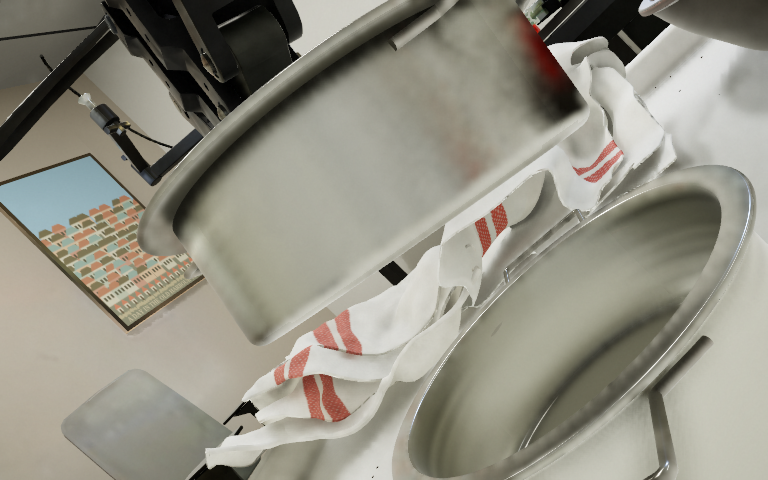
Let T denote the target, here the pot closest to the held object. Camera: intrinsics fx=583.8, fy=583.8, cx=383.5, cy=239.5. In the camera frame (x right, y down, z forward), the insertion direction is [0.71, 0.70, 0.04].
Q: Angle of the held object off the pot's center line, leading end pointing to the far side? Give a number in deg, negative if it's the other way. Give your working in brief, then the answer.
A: If it were straight, the held object would be seen about 85° from end-on
It's seen about 89° from end-on
Its top leans 89 - 85 = 4° to the far side, so its leading end points to the near side
Final answer: -4

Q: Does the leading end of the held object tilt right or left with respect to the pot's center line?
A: Left

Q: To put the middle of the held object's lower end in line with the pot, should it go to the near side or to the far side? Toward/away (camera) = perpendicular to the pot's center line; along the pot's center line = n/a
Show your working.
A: Leading end at (422, 235), pot at (543, 318)
Gap along the axis ≈ 33.0 mm
Pushed straight in, it lands at (528, 341)
Its miss has a component of 6.3 px to the near side
Scale that way ≈ 1.48 px/mm
Offset = 6.3 / 1.48 = 4.3 mm
Final answer: Far side

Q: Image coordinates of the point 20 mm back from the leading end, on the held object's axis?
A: (369, 160)

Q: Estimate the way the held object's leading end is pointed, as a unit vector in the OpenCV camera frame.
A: [0.57, 0.82, -0.02]

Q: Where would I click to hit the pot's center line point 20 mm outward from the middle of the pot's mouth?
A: (481, 256)

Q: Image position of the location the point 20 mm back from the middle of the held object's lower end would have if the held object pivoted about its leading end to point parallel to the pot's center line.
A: (357, 170)
